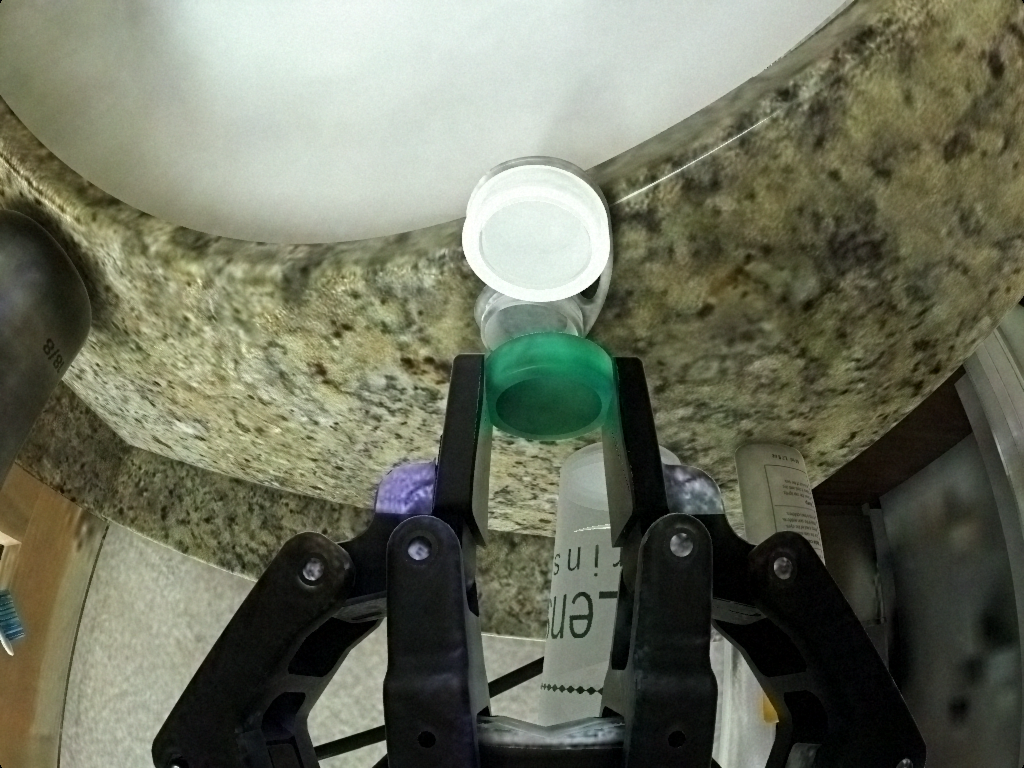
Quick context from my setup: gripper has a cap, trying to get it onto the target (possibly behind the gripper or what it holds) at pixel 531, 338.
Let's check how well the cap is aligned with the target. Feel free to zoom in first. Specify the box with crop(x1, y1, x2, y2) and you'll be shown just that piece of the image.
crop(410, 200, 690, 480)
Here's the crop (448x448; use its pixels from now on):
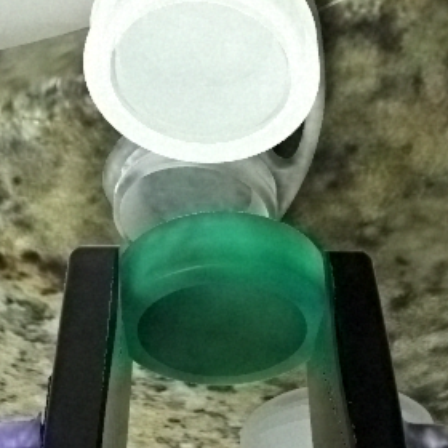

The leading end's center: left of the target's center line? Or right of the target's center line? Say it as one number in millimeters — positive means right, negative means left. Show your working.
Leading end at (221, 282), target at (193, 222)
Gap along the axis ≈ 14.4 mm
Pushed straight on, it lands at (226, 209)
Its miss has a component of 31.6 px right
Scale that way ≈ 6.23 px/mm
Offset = 31.6 / 6.23 = 5.1 mm
=> 5.1

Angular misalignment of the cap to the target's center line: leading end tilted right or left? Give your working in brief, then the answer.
Leading end at (221, 282)
10 mm back along its center line: (222, 339)
If it were straight, that would be at (216, 340)
The difference has a component of 5.9 px right
At about 7.27 px/mm, that's 5.9 / 7.27 = 0.8 mm
Its back end leans asin(0.8 / 10) = 5° that way, so its leading end points left
=> Left

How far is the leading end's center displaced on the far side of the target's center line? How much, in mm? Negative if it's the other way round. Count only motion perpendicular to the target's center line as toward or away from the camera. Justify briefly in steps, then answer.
Leading end at (221, 282), target at (193, 222)
Gap along the axis ≈ 14.4 mm
Pushed straight on, it lands at (226, 209)
Its miss has a component of 15.9 px closer to the camera
Scale that way ≈ 4.18 px/mm
Offset = 15.9 / 4.18 = 3.8 mm
=> -3.8

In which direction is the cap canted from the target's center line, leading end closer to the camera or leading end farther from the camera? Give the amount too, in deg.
1 degree farther
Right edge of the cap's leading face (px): (324, 285)
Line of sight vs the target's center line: 49 degrees
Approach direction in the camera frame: [0.11, -0.81, 0.58]
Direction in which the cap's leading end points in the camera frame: [0.03, -0.80, 0.59]
